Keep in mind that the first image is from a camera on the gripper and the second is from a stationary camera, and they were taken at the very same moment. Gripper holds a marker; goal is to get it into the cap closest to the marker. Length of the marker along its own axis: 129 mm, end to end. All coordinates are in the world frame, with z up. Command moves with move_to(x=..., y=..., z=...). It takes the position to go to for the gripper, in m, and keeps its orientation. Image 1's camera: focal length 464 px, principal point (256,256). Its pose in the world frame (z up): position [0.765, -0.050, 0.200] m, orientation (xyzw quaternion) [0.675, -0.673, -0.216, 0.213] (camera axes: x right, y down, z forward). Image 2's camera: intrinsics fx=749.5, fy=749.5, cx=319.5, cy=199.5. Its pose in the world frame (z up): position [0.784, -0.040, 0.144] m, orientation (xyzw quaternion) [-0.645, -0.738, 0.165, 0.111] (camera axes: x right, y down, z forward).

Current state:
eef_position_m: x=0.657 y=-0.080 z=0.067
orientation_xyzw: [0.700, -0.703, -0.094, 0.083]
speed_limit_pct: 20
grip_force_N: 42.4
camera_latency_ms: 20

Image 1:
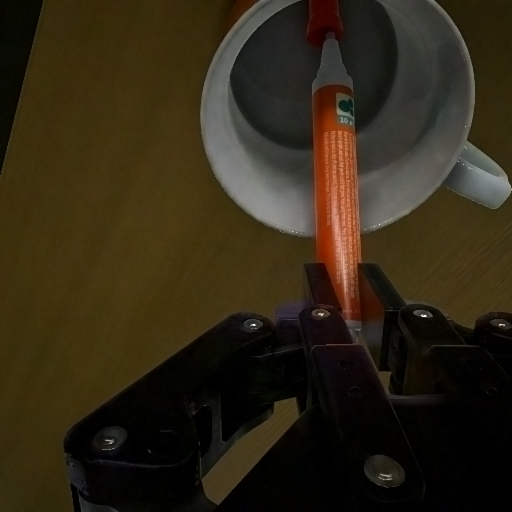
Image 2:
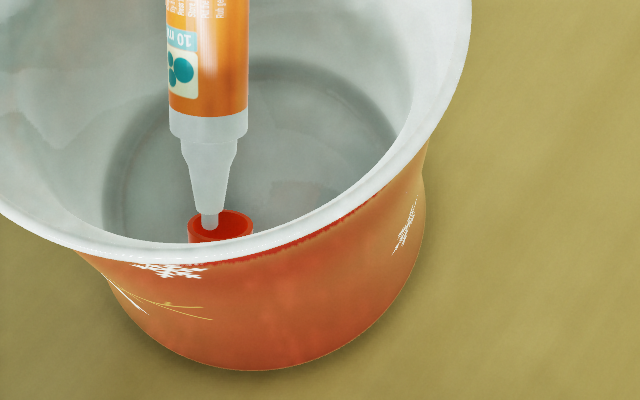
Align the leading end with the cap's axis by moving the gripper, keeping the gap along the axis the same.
move_to(x=0.655, y=-0.078, z=0.066)
